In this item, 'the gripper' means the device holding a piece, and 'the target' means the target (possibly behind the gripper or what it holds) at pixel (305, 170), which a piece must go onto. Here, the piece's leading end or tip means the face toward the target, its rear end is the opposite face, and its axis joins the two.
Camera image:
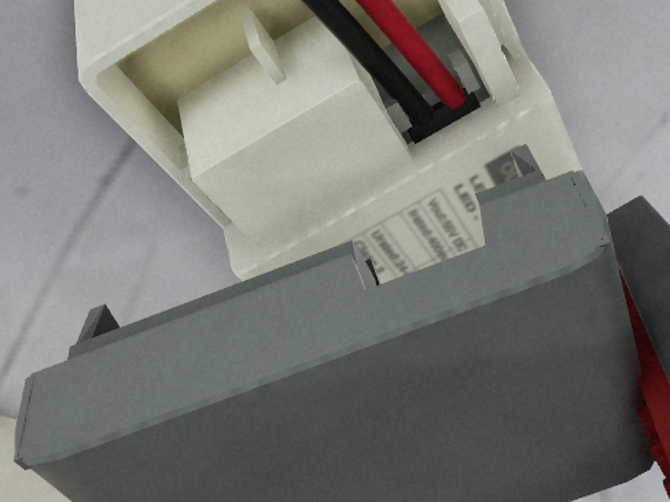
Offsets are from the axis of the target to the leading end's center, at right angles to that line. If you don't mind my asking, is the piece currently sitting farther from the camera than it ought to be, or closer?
closer
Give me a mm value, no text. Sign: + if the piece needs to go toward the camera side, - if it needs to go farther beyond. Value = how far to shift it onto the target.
-3
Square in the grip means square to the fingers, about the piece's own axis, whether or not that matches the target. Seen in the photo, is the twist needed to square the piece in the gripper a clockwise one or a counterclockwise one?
It's a counterclockwise twist.
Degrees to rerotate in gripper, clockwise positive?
-14°
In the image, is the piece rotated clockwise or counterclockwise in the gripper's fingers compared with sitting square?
clockwise
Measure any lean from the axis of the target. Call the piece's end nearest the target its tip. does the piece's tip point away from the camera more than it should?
yes
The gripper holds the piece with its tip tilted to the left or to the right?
The tip is tilted to the right.
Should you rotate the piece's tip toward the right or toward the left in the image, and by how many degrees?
Toward the left, 6°
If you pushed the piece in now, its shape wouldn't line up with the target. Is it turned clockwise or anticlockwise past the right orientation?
It's turned clockwise past it.
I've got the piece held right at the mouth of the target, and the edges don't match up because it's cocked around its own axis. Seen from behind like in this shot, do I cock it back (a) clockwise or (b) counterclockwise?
b
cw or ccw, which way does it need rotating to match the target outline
ccw
